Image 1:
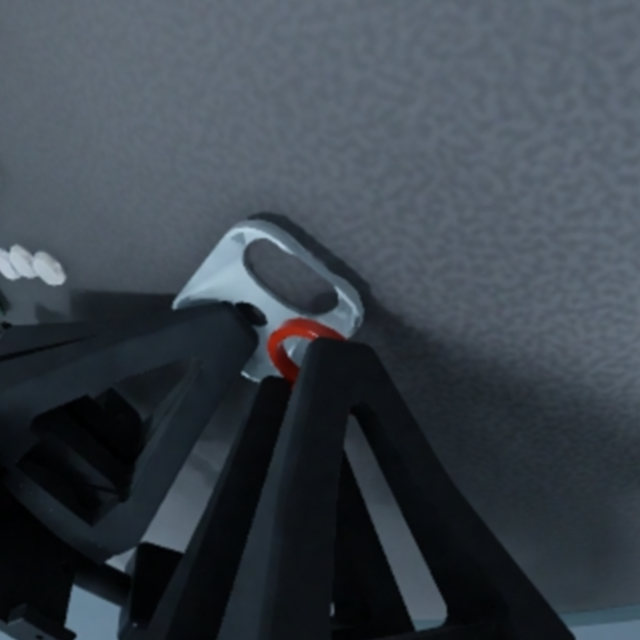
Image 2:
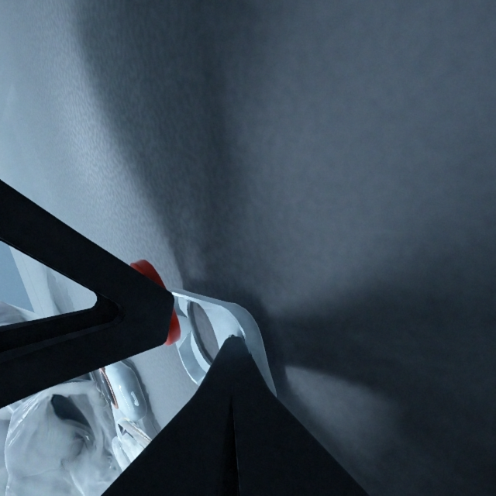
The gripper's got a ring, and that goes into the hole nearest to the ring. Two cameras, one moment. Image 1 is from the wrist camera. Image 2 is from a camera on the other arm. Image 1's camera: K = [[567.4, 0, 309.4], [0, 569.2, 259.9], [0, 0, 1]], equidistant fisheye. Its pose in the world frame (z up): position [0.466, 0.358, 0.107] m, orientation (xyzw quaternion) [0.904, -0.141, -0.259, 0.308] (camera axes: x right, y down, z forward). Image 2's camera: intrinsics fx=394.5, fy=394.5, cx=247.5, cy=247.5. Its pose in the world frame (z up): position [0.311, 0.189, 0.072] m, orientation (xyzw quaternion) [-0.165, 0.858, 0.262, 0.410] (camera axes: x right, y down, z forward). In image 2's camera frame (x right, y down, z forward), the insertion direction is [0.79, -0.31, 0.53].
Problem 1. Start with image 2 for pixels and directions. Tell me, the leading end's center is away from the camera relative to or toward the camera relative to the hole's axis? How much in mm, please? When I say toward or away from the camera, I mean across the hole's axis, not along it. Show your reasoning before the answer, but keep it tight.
Image 2: leading end at (160,299), hole at (208,350)
Image 1: leading end at (328,362), hole at (256,316)
Let g be the gap along the axis, d the offset away from image 2's camera, and s the offset downward in image 2
s ≈ -20.7 mm
In image 2 it looks 6.6 mm out along the axis: 0.94 g + 0.35 d + 0.03 s = 6.6
In image 1 it looks 0.2 mm out along the axis: 0.82 g - 0.56 d + 0.12 s = 0.2
Solving: g = 6.1 mm, d = 4.2 mm
Answer: 4.2 mm away
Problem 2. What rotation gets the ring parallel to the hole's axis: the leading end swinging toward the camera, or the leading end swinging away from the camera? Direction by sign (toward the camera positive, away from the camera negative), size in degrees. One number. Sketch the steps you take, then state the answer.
Leading end at (160,299)
10 mm back along its center line: (130,314)
If it were straight, that would be at (130,312)
The difference has a component of 0.3 px away from the camera
At about 0.83 px/mm, that's 0.3 / 0.83 = 0.4 mm
Its rear end leans asin(0.4 / 10) = 2° that way, so its leading end points toward the camera
Answer: -2
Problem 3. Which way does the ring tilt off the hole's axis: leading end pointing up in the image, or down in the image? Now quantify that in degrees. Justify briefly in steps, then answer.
Leading end at (160,299)
10 mm back along its center line: (130,314)
If it were straight, that would be at (130,312)
The difference has a component of 1.8 px down in the image
At about 3.29 px/mm, that's 1.8 / 3.29 = 0.5 mm
Its rear end leans asin(0.5 / 10) = 3° that way, so its leading end points up in the image
Answer: 3° up
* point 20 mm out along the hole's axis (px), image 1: (217,377)
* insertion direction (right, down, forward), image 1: [0.38, -0.63, 0.68]
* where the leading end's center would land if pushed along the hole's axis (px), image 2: (177,292)
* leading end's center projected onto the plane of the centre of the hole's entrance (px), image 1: (338,343)
